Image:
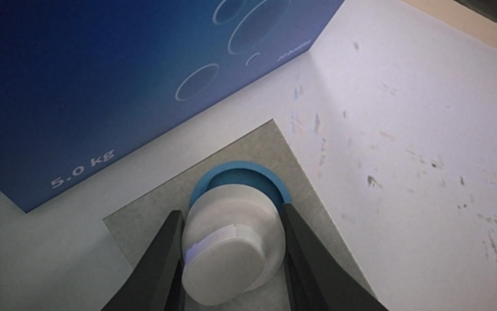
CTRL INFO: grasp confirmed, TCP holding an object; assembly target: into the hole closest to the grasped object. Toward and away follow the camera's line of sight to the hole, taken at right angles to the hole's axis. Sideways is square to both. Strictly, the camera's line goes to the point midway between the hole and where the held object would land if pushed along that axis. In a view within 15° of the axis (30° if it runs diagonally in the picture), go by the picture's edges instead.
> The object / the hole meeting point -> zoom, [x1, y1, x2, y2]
[160, 131, 340, 311]
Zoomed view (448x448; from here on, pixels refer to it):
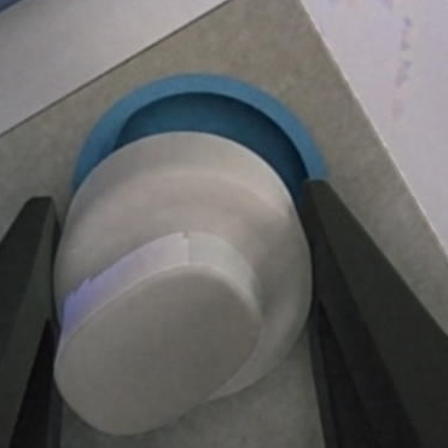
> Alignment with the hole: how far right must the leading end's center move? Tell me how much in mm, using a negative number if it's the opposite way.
0
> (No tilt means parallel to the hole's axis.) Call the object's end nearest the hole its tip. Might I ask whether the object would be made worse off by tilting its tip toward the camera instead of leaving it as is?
Yes
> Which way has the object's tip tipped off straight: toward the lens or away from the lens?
Toward the lens, by 4°.
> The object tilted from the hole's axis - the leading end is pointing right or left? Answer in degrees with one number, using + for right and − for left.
-11
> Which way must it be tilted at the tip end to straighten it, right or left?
right
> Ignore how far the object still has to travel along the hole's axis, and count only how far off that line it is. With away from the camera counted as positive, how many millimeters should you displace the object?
-2 mm
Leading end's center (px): (182, 241)
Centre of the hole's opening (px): (199, 203)
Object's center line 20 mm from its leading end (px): (185, 319)
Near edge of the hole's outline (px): (241, 100)
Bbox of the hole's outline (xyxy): [89, 91, 312, 311]
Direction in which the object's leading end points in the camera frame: [-0.06, -0.24, 0.97]
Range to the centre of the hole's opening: 13.0 cm
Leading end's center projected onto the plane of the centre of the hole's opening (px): (193, 214)
